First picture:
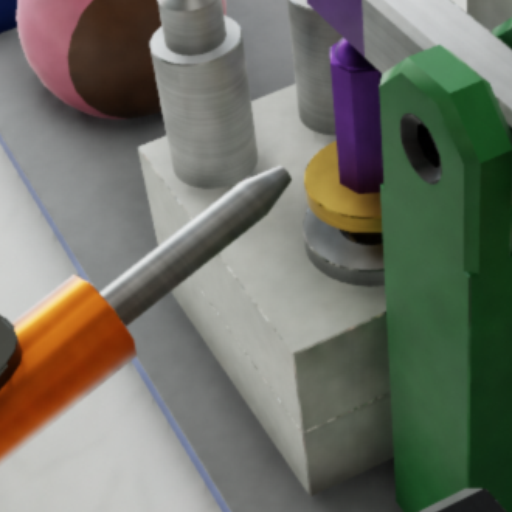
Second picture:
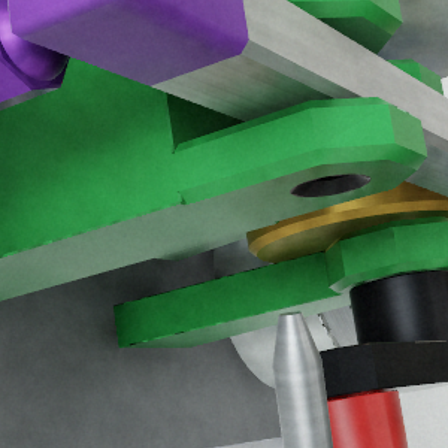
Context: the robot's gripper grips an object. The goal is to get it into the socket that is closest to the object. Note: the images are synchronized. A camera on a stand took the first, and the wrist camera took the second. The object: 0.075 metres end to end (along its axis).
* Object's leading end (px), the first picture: [284, 173]
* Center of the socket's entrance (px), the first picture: [420, 148]
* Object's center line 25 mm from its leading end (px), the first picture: [151, 279]
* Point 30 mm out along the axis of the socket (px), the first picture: [226, 229]
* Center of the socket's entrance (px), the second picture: [330, 185]
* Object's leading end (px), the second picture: [290, 313]
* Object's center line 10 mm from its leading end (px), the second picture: [301, 394]
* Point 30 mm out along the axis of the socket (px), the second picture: [369, 417]
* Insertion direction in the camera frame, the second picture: [-0.17, -0.97, 0.16]
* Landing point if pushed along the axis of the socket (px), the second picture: [269, 181]
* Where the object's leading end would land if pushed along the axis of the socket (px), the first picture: [385, 132]

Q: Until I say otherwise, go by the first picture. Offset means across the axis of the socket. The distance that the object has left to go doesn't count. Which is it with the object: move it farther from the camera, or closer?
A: Move it closer to the camera, 9.3 mm.

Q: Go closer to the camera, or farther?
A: Closer.

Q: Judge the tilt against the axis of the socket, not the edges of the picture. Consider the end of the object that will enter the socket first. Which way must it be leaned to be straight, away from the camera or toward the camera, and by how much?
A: Toward the camera, 4°

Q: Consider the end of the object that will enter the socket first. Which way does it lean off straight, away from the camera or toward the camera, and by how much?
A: Away from the camera, 4°

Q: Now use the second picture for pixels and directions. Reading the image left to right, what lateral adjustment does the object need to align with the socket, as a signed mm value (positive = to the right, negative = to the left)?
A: +7.5 mm

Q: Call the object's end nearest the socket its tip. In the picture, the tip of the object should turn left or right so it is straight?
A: left
